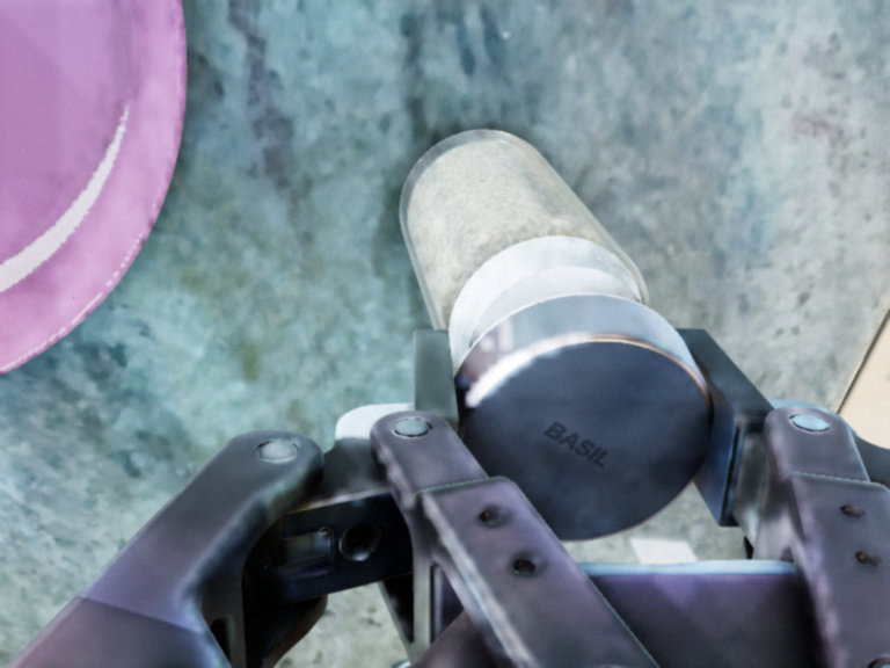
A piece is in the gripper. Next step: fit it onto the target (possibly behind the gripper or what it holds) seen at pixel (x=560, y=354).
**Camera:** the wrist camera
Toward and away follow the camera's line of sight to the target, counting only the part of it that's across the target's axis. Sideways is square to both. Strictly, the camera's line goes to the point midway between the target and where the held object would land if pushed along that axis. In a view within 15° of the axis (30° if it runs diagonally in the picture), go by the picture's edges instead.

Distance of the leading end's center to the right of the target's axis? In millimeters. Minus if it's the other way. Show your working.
Leading end at (570, 399), target at (560, 354)
Gap along the axis ≈ 14.6 mm
Pushed straight on, it lands at (549, 358)
Its miss has a component of 11.9 px to the left
Scale that way ≈ 5.15 px/mm
Offset = 11.9 / 5.15 = 2.3 mm
Answer: -2.3
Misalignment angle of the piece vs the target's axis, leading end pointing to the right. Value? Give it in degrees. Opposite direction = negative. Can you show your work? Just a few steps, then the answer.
Leading end at (570, 399)
10 mm back along its center line: (583, 433)
If it were straight, that would be at (587, 432)
The difference has a component of 4.4 px to the left
At about 5.88 px/mm, that's 4.4 / 5.88 = 0.7 mm
Its back end leans asin(0.7 / 10) = 4° that way, so its leading end points to the right
Answer: 4
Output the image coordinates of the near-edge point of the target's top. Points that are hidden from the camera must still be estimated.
(518, 274)
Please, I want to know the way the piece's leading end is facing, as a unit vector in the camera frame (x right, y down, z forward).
[-0.09, -0.51, 0.85]
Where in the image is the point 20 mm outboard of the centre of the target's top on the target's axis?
(592, 412)
